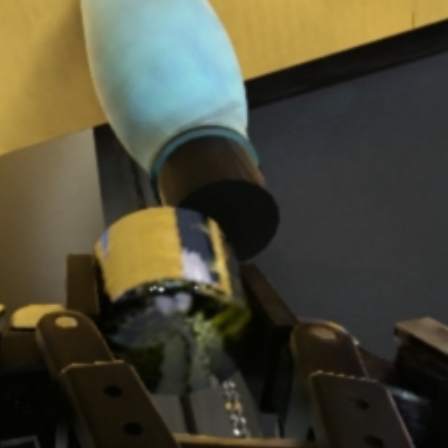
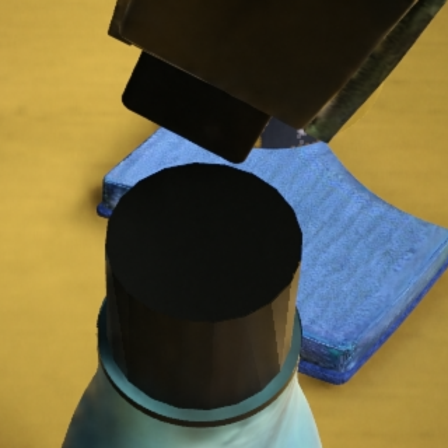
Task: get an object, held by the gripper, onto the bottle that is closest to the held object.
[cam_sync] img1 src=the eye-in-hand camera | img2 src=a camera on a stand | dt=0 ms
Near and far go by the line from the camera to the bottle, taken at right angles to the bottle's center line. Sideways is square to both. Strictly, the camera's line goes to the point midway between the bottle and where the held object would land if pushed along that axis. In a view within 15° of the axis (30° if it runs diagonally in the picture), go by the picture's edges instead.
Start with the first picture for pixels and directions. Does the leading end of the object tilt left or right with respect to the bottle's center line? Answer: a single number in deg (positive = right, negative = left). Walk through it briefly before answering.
Leading end at (162, 263)
30 mm back along its center line: (172, 347)
If it were straight, that would be at (181, 344)
The difference has a component of 9.1 px left
At about 4.27 px/mm, that's 9.1 / 4.27 = 2.1 mm
Its back end leans asin(2.1 / 30) = 4° that way, so its leading end points right
Answer: 4
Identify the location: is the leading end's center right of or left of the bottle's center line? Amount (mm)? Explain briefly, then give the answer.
Leading end at (162, 263), bottle at (224, 225)
Gap along the axis ≈ 21.6 mm
Pushed straight on, it lands at (151, 218)
Its miss has a component of 67.1 px left
Scale that way ≈ 3.32 px/mm
Offset = 67.1 / 3.32 = 20.2 mm
Answer: 20.2 mm left
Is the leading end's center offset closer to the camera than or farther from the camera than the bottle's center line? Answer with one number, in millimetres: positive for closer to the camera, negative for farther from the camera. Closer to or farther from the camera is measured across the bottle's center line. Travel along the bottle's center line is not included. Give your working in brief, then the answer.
The first picture: leading end at (162, 263), bottle at (224, 225)
The second picture: leading end at (267, 64), bottle at (204, 239)
Let g be the gap along the axis, d the offset away from the first picture's camera, and s the offset to the right in the first picture
s ≈ -20.2 mm
In the first picture it looks 3.9 mm out along the axis: 0.62 g + 0.78 d + 0.06 s = 3.9
In the second picture it looks 9.1 mm across the axis (right is positive): -1.0 d + 0.08 s = 9.1
Solving: g = 21.7 mm, d = -10.7 mm
Answer: 10.7
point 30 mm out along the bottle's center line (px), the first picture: (250, 291)
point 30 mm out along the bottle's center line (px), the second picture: (209, 127)
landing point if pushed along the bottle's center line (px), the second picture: (260, 145)
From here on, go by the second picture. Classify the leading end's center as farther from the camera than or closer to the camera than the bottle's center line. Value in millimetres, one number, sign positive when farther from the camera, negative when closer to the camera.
21.2
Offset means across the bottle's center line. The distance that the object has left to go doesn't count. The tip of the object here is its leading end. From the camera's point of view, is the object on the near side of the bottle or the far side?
The far side.
